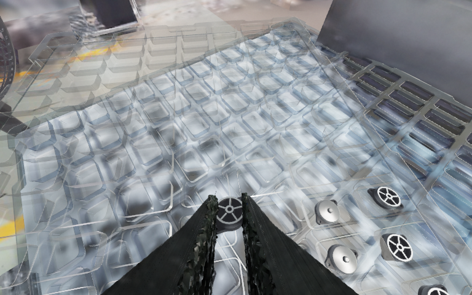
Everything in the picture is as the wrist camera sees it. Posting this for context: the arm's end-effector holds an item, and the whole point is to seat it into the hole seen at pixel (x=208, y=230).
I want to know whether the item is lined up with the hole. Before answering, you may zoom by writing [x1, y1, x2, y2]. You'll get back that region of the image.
[120, 105, 310, 295]
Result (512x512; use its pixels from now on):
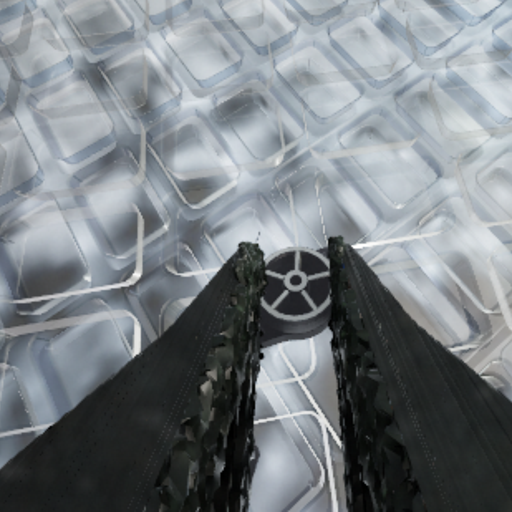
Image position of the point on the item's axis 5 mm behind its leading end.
(295, 284)
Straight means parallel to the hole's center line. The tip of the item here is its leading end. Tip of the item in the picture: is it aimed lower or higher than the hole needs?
lower
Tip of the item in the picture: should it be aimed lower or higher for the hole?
higher
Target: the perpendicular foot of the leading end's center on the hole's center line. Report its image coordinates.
(216, 324)
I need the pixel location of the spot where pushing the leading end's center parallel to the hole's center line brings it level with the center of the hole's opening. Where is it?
(299, 316)
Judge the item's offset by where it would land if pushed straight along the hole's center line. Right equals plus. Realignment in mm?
-17.1 mm
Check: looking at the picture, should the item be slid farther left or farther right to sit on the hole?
Farther left
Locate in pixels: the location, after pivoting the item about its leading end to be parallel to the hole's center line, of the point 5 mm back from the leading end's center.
(296, 293)
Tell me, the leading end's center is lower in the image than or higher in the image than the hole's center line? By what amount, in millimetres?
higher, 5.5 mm
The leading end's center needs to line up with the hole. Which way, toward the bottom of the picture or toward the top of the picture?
down
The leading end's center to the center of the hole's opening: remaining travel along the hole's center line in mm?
Can't tell exactly from nearly end-on: about 28 to 43 mm. A side view would settle it.
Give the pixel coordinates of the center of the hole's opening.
(237, 337)
